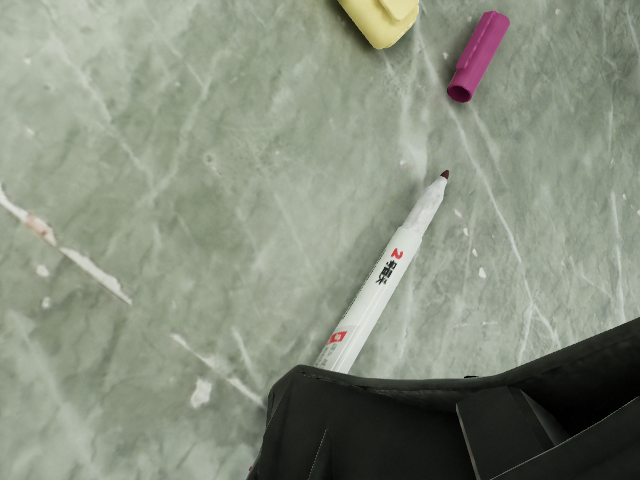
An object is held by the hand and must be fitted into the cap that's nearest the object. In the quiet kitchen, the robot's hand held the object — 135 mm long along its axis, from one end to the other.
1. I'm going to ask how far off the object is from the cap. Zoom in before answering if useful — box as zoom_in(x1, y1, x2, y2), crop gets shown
zoom_in(350, 60, 590, 300)
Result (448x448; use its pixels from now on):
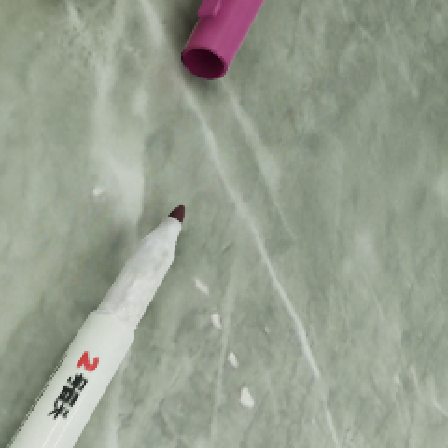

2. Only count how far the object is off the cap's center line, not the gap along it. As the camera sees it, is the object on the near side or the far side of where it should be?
the far side

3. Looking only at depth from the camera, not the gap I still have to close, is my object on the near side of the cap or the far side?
It's on the far side.

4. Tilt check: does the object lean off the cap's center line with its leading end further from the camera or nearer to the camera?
Further

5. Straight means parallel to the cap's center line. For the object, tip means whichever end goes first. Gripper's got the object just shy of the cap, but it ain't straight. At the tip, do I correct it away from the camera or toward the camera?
Toward
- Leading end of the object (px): (182, 206)
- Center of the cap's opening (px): (203, 63)
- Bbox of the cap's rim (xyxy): [183, 48, 224, 77]
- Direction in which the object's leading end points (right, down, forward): [0.52, -0.75, 0.41]
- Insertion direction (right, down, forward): [0.47, -0.85, 0.22]
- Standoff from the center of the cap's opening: 32.8 mm
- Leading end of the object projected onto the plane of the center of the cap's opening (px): (242, 86)
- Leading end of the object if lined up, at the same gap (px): (142, 182)
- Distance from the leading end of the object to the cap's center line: 10.2 mm
